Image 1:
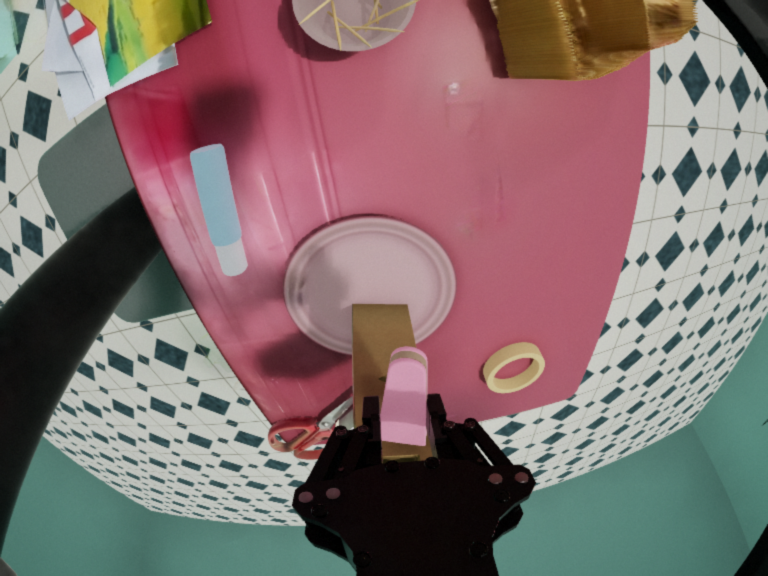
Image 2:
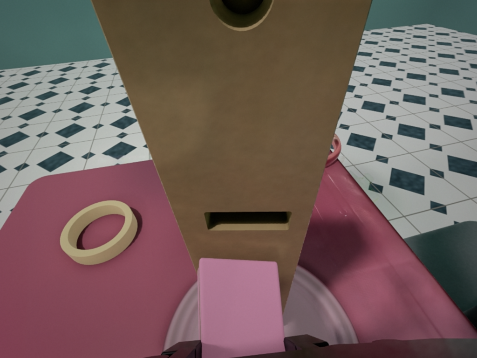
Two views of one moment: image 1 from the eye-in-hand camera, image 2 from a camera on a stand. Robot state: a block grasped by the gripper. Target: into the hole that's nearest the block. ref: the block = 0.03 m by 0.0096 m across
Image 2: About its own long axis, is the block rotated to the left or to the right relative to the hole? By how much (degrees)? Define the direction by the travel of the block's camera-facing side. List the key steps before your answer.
Across its leading end, its midline runs from x=198, y=262 to x=273, y=266
Matched to the hole, that would run from x=199, y=267 to x=275, y=262
So it's rolled about 14° to the right
=> right, 14°

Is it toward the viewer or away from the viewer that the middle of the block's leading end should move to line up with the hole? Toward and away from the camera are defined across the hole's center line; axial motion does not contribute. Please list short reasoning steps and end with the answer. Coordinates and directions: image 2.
Image 2: leading end at x=237, y=264, hole at x=247, y=221
Image 1: leading end at x=401, y=436, hole at x=394, y=464
Let g be the gap along the axis, d the offset away from image 2's camera, and s the offset to the right in image 2
s ≈ -3.9 mm
In image 2 it looks 16.7 mm out along the axis: 0.81 g + 0.58 d + 0.02 s = 16.7
In image 1 it looks 17.6 mm out along the axis: 0.41 g + 0.87 d - 0.26 s = 17.6
Solving: g = 10.7 mm, d = 14.0 mm
=> toward

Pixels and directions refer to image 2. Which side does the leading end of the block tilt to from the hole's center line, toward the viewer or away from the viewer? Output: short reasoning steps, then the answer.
Leading end at x=237, y=264
20 mm back along its center line: x=239, y=322
If it were straight, that would be at x=235, y=323
The difference has a component of 0.7 px toward the viewer
At about 0.88 px/mm, that's 0.7 / 0.88 = 0.8 mm
Its rear end leans asin(0.8 / 20) = 2° that way, so its leading end points away from the viewer
=> away

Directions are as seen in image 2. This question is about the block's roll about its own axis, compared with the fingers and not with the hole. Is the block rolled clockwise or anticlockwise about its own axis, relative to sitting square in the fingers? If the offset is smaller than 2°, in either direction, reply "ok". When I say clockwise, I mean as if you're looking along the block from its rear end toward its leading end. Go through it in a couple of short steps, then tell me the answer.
Across its leading end, its midline runs from x=198, y=262 to x=273, y=266
Square in the fingers, that would run from x=198, y=266 to x=275, y=262
So it's rolled about 12° clockwise
=> clockwise

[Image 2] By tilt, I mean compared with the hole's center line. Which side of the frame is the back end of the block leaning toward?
Right

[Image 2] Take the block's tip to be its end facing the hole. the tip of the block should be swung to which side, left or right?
right
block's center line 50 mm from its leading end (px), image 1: x=406, y=393
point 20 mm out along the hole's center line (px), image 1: x=398, y=450
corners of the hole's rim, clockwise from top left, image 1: x=368, y=456, x=419, y=454, x=422, y=471, x=369, y=473
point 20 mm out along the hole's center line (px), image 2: x=248, y=273
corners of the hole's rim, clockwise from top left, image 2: x=203, y=212, x=292, y=211, x=288, y=230, x=208, y=230
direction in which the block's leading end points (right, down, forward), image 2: [-0.05, -0.67, 0.75]
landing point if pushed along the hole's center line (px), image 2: x=238, y=240
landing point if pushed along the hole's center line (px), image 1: x=399, y=444
